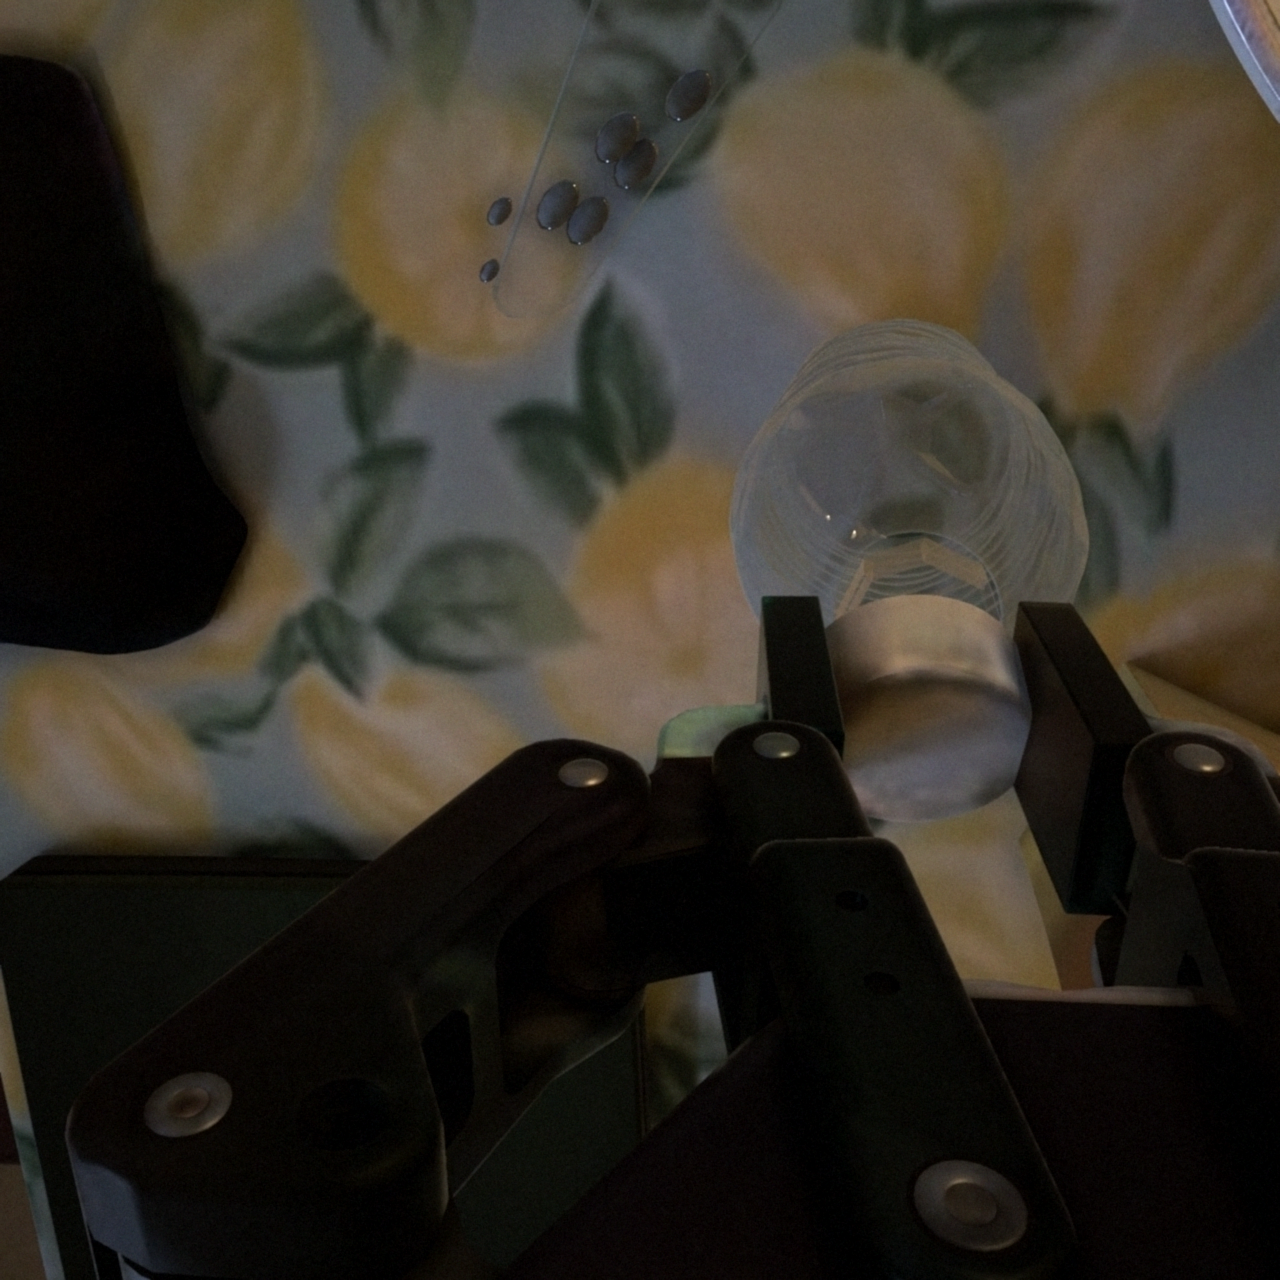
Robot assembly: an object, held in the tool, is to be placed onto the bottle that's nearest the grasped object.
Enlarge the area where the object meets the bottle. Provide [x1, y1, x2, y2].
[690, 460, 1060, 830]
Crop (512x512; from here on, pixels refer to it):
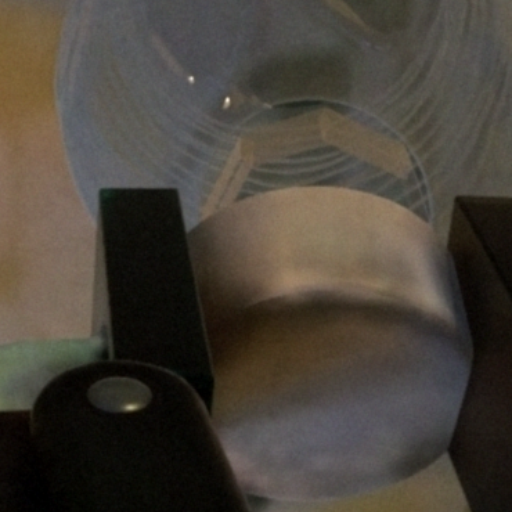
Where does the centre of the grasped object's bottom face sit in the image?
[302, 294]
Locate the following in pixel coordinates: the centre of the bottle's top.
[318, 243]
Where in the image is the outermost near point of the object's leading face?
[289, 179]
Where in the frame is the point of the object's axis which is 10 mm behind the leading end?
[313, 371]
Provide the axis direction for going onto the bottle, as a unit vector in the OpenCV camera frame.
[0.16, -0.28, 0.95]
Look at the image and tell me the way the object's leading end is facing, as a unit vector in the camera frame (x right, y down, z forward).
[0.05, -0.68, 0.74]
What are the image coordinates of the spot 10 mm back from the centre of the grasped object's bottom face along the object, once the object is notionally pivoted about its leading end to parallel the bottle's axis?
[306, 328]
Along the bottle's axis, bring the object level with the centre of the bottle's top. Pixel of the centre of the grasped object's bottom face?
[299, 261]
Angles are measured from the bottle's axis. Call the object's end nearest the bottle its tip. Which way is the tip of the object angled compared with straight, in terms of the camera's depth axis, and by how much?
Toward the camera, 27°
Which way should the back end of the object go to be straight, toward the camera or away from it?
Toward the camera, by 27°.
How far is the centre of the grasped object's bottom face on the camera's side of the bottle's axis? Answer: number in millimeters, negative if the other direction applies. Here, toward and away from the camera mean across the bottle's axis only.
-1.7
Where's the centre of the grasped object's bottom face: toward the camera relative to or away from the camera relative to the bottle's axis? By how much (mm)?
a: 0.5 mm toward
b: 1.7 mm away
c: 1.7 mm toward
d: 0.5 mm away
b
